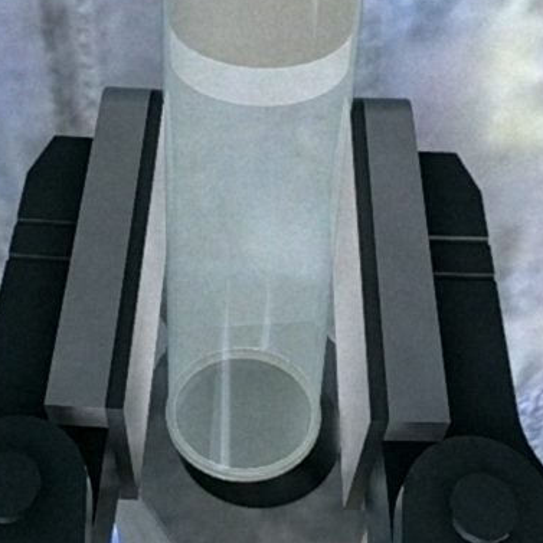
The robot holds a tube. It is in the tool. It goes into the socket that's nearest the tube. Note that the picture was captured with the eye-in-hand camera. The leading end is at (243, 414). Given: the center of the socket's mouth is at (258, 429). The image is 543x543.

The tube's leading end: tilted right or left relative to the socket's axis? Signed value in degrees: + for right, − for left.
-1

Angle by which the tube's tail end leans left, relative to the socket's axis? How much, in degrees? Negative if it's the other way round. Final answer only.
-1

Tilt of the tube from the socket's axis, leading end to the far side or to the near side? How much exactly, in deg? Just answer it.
4° to the near side
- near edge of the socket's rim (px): (256, 508)
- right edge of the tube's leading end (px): (320, 417)
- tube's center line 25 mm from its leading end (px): (249, 280)
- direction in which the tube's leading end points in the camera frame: [-0.03, 0.83, 0.55]
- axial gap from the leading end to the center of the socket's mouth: 3.3 mm
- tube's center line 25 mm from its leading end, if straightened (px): (244, 291)
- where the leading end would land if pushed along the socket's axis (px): (243, 428)
